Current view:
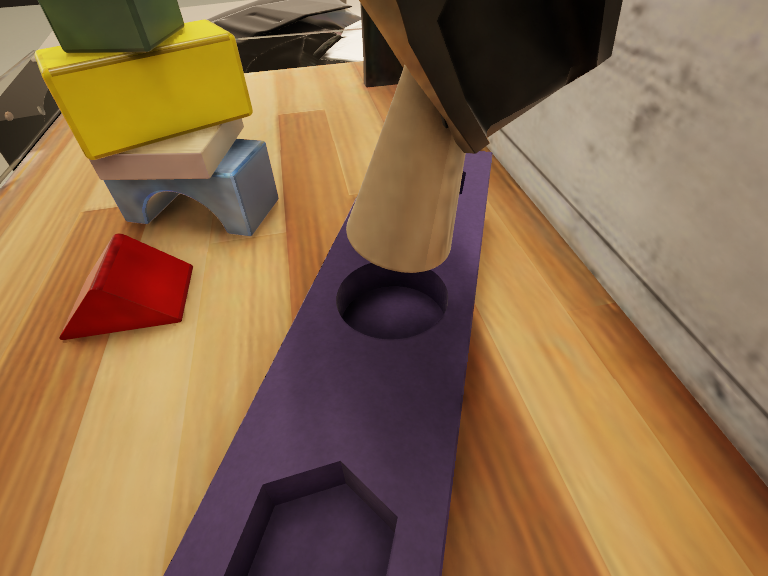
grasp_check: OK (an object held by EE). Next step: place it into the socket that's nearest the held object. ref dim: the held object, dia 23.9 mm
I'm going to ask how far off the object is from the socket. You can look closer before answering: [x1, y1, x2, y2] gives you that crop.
[170, 0, 600, 430]
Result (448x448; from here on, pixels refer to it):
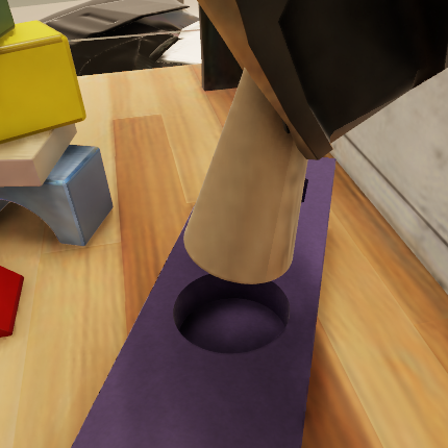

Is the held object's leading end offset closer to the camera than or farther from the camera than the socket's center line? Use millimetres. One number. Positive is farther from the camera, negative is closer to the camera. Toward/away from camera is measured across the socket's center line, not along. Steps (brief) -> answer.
Lower end at (238, 247), socket at (231, 308)
Gap along the axis ≈ 18.1 mm
Pushed straight in, it lands at (239, 306)
Its miss has a component of 1.1 px farther from the camera
Scale that way ≈ 2.89 px/mm
Offset = 1.1 / 2.89 = 0.4 mm
=> 0.4

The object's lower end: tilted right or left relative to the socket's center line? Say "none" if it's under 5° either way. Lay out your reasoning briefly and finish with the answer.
Lower end at (238, 247)
30 mm back along its center line: (273, 111)
If it were straight, that would be at (235, 107)
The difference has a component of 37.9 px right
At about 5.87 px/mm, that's 37.9 / 5.87 = 6.5 mm
Its top leans asin(6.5 / 30) = 13° that way, so its lower end points left
=> Left

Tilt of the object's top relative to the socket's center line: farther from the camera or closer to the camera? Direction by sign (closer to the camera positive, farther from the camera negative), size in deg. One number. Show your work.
If it were straight, the object would be seen about 53° from end-on
It's seen about 53° from end-on
Its top leans 53 - 53 = 0°
=> 0

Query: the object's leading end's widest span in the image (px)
110 px

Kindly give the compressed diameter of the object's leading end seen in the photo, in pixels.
67 px

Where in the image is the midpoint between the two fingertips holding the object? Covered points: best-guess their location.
(323, 70)

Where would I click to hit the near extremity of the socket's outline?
(232, 353)

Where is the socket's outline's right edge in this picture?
(289, 306)

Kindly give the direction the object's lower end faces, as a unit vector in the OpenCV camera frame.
[-0.18, 0.70, 0.70]

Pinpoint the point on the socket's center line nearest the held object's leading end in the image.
(229, 248)

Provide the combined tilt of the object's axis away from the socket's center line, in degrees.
12°
